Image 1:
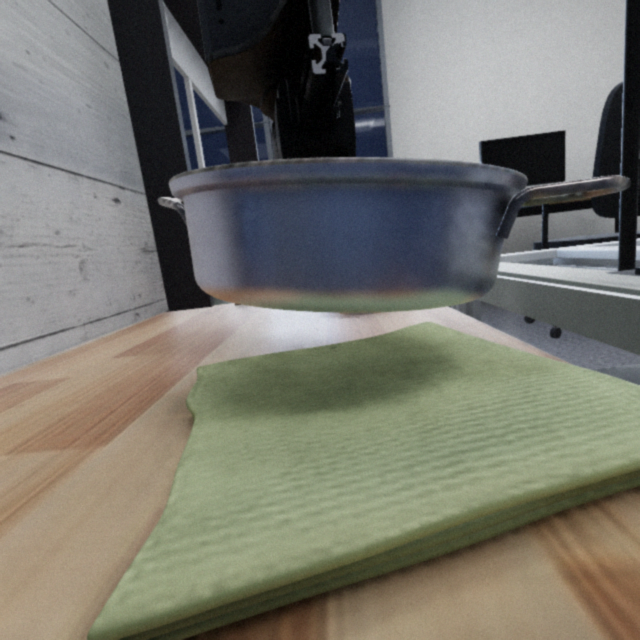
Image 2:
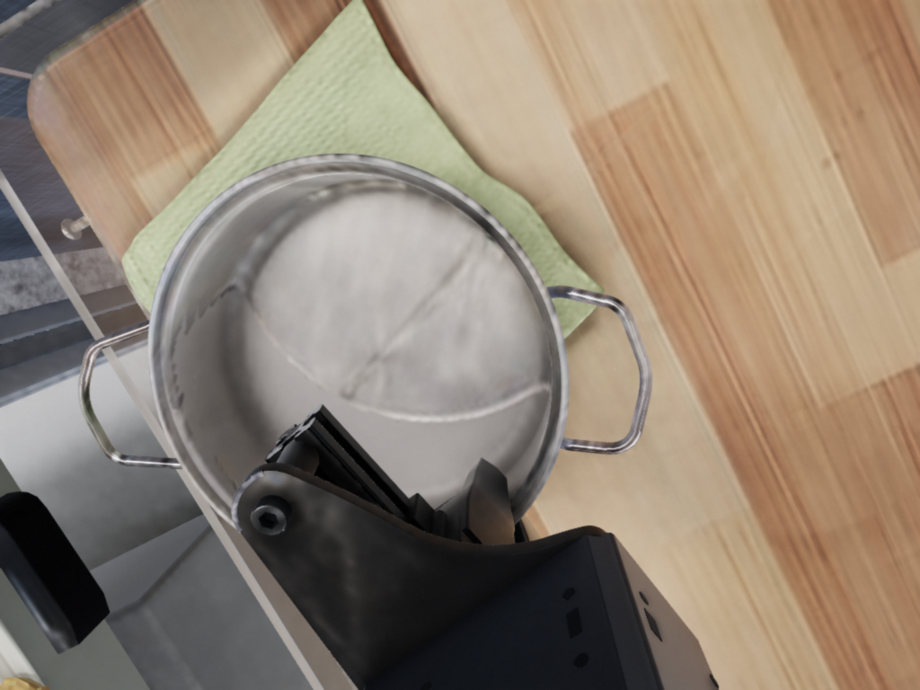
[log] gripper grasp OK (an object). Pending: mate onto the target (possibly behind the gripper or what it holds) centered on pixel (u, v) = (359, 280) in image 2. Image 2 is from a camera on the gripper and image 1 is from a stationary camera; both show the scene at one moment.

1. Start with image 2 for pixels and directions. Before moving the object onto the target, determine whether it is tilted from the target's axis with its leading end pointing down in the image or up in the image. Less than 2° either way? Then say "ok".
ok
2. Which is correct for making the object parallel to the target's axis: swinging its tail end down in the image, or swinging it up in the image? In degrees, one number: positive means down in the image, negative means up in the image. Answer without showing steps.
-1.2
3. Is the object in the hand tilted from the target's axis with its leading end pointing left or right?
Right
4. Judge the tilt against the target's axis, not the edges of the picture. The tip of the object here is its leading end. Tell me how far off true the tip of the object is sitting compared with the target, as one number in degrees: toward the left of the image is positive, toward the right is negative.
-7.0°
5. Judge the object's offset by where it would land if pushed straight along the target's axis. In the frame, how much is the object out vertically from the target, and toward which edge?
15 mm, toward the bottom edge
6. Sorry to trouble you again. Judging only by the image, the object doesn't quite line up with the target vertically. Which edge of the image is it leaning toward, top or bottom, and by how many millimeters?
Bottom, 15 mm
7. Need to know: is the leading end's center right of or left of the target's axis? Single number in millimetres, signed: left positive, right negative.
-12
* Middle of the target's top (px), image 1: (367,382)
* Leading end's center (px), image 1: (342,287)
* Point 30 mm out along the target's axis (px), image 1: (356,275)
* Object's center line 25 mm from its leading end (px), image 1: (343,205)
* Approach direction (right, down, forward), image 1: [0.12, 0.98, 0.18]
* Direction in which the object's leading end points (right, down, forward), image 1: [0.00, 0.97, 0.22]
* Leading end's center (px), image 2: (386,350)
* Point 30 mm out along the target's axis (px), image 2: (333,295)
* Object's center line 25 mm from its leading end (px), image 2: (353,376)
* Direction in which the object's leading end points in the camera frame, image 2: [0.21, -0.22, 0.95]
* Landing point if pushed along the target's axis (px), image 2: (402,332)
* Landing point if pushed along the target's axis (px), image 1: (350,363)
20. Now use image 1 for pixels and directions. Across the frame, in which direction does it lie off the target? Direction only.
left
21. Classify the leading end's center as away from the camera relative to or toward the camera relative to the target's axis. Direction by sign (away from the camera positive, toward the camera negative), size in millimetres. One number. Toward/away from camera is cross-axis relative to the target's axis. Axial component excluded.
+19
